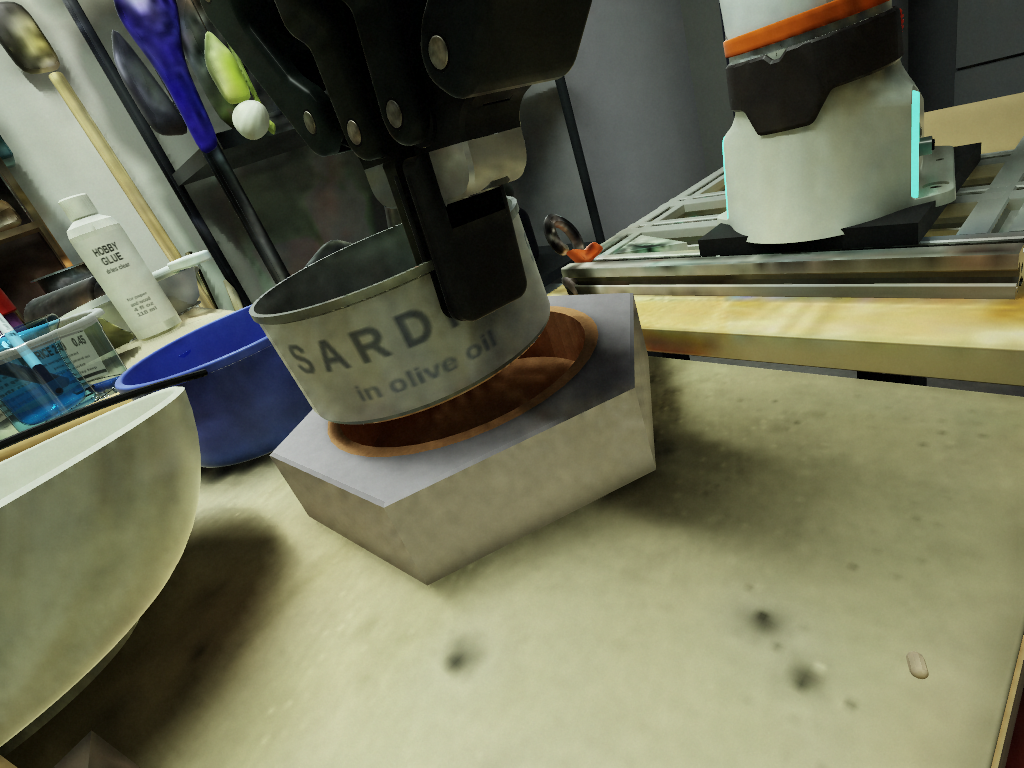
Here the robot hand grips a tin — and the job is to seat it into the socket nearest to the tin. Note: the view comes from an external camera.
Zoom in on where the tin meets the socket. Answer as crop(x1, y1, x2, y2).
crop(310, 90, 760, 540)
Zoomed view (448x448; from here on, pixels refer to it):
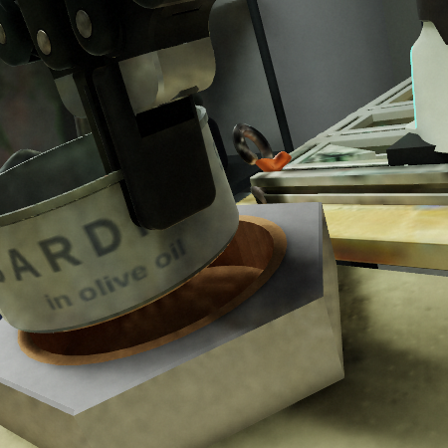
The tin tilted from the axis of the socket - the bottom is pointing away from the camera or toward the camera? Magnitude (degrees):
1° away
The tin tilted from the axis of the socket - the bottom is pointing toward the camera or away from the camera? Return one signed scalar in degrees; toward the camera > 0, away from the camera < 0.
-1
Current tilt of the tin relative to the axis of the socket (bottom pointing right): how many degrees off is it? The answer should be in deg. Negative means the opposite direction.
+1
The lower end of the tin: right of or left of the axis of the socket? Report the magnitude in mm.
6.1 mm left
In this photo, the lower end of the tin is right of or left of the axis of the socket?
left
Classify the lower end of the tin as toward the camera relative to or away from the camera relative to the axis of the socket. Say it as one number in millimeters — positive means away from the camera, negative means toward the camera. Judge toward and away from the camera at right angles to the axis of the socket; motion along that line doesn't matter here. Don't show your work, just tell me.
+4.2
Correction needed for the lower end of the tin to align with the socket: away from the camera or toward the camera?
toward
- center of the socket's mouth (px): [150, 276]
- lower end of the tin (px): [122, 259]
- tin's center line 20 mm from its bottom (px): [96, 203]
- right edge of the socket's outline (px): [265, 228]
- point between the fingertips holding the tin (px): [172, 213]
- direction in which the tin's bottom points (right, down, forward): [0.33, 0.83, 0.45]
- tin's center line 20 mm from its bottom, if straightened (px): [97, 203]
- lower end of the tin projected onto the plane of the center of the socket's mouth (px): [131, 279]
